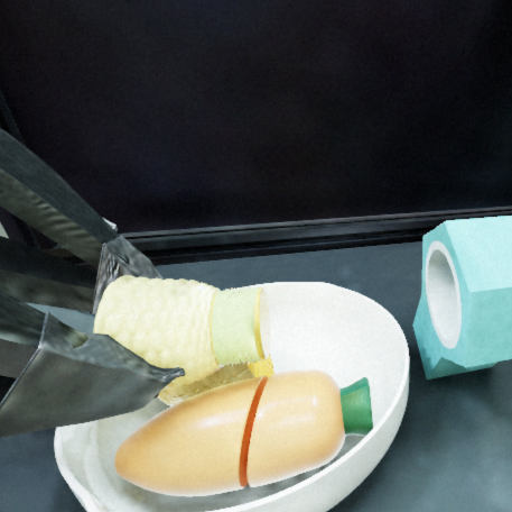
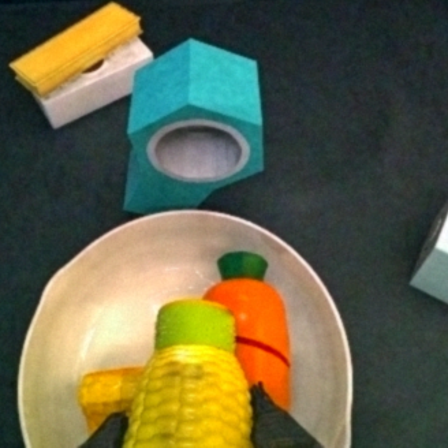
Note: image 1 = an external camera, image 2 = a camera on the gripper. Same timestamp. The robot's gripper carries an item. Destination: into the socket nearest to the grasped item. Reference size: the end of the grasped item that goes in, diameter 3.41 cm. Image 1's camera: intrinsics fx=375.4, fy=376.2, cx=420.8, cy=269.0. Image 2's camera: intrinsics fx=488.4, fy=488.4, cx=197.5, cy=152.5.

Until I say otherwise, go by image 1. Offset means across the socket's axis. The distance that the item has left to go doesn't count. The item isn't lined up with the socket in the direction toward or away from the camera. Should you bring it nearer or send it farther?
Nearer
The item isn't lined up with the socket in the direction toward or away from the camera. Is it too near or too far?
Too far
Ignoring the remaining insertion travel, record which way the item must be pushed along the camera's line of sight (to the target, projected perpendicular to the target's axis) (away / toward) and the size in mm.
Toward, 2 mm
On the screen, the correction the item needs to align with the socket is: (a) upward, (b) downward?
(a) upward
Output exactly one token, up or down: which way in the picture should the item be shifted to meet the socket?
up
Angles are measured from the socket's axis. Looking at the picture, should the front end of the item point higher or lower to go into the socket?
higher
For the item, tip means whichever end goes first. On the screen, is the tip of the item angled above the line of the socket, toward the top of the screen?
No
